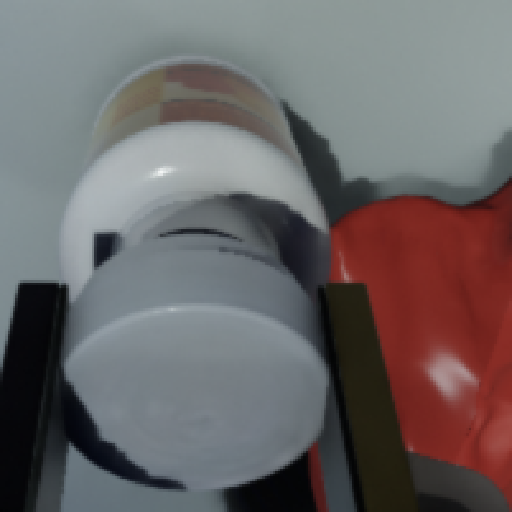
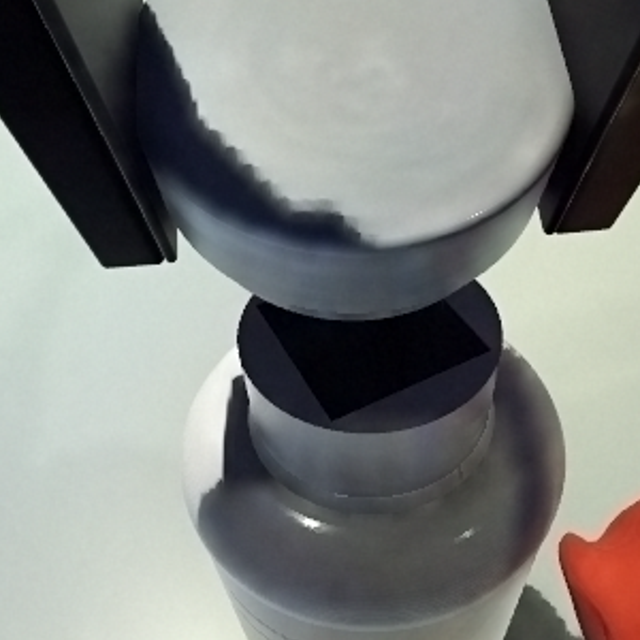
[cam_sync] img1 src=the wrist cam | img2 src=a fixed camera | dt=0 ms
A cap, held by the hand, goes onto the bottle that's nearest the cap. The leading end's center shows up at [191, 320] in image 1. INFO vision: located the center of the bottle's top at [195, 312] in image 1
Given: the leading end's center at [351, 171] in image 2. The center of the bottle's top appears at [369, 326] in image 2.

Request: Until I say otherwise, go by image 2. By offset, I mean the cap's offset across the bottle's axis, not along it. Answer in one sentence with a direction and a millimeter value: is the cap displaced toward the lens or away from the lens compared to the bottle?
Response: It is displaced 7.5 mm away from the lens.
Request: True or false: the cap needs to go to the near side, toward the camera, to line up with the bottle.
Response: True
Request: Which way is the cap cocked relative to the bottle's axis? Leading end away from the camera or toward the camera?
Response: away
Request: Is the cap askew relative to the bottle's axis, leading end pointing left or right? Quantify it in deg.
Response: left, 2°
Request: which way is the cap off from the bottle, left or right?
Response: left
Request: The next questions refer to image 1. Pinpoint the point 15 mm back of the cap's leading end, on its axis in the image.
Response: [193, 403]
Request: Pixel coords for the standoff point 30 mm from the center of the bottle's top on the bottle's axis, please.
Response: [198, 419]
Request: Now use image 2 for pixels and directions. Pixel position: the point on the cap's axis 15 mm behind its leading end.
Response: [353, 59]
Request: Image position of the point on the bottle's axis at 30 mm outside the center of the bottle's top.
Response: [364, 79]
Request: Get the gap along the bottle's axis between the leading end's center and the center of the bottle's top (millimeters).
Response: 16.3 mm
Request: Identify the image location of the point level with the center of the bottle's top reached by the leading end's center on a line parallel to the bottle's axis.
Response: [355, 284]
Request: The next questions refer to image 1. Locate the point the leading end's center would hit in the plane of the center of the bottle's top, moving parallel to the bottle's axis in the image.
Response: [190, 272]
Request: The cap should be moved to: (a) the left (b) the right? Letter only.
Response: b
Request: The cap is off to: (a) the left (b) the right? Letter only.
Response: a
